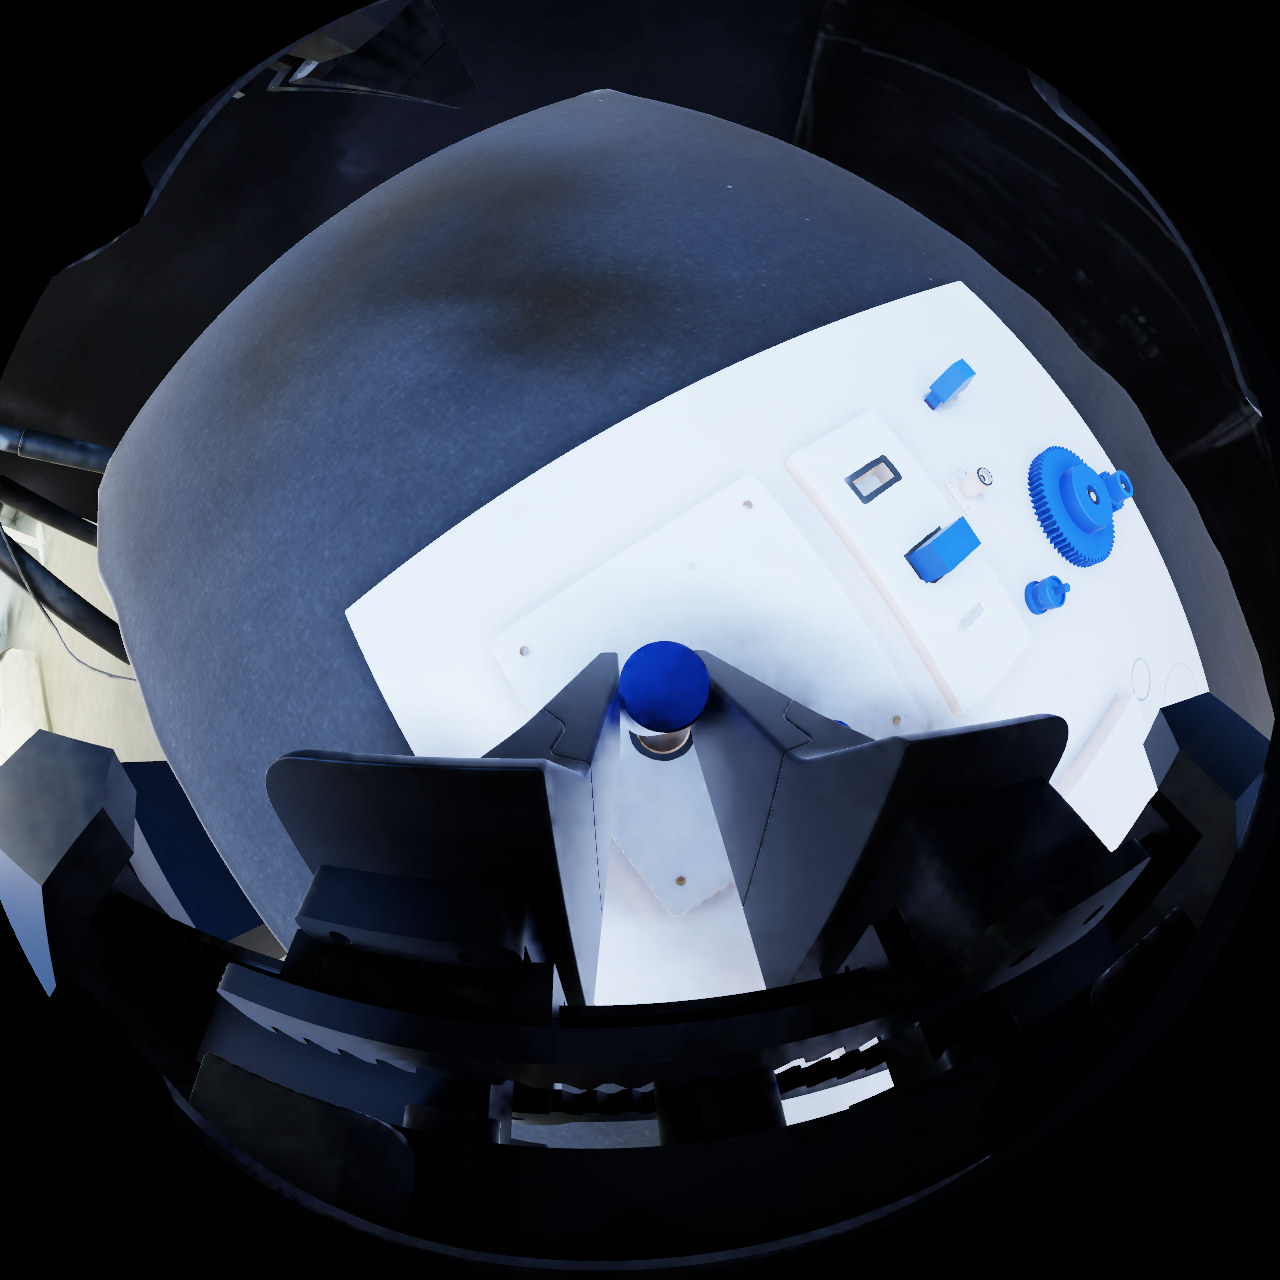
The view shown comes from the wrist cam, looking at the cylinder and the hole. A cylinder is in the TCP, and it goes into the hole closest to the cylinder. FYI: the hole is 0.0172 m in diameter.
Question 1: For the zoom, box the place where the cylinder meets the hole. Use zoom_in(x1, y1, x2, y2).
zoom_in(550, 640, 700, 790)
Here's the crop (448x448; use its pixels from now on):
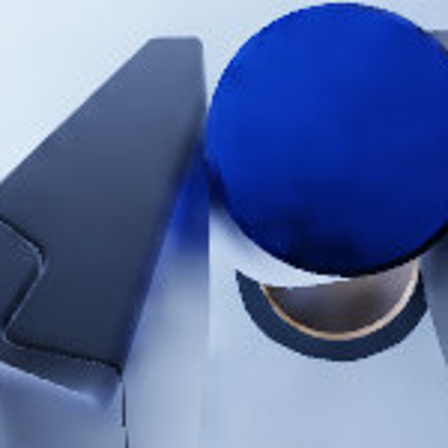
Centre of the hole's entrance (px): (338, 259)
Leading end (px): (289, 200)
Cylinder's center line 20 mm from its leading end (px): (305, 180)
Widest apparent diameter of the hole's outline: 165 px
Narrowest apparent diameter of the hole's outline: 161 px
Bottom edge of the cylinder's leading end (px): (290, 287)
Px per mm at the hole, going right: 9.6
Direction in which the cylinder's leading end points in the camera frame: [-0.05, 0.21, 0.98]
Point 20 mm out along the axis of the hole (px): (344, 267)
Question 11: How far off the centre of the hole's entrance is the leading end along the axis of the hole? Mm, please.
Hard to tell from nearly end-on: about 11 to 27 mm. A side view would help.
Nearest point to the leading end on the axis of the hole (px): (343, 265)
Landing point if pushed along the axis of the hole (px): (290, 200)
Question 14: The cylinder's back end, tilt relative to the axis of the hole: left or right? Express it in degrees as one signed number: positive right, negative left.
4
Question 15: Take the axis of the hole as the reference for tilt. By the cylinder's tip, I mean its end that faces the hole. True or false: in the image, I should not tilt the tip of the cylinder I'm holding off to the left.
True
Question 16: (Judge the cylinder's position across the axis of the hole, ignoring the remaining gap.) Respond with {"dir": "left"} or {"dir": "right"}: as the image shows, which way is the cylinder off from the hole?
{"dir": "left"}
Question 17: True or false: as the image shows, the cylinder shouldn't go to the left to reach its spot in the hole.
True
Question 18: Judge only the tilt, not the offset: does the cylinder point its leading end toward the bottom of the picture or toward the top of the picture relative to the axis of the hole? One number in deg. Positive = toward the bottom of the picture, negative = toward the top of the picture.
4
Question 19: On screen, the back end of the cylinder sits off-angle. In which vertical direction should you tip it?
Down
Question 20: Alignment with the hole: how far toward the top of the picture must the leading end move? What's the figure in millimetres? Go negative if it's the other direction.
-6
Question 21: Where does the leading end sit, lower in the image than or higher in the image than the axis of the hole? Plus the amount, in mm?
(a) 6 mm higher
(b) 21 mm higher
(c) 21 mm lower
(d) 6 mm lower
a
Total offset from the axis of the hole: 8 mm
